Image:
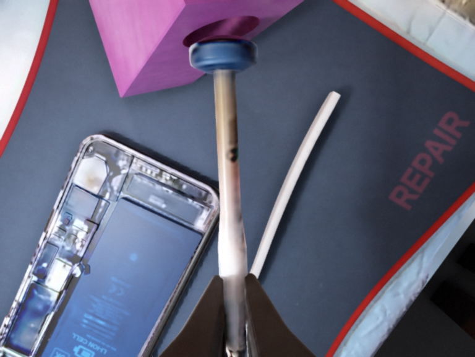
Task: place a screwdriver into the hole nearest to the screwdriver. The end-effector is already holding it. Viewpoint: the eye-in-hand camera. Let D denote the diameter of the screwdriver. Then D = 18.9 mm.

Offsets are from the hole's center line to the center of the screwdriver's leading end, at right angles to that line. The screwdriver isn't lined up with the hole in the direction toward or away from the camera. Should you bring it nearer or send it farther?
Farther

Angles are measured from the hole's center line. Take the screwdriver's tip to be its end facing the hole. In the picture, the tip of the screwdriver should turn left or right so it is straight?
left
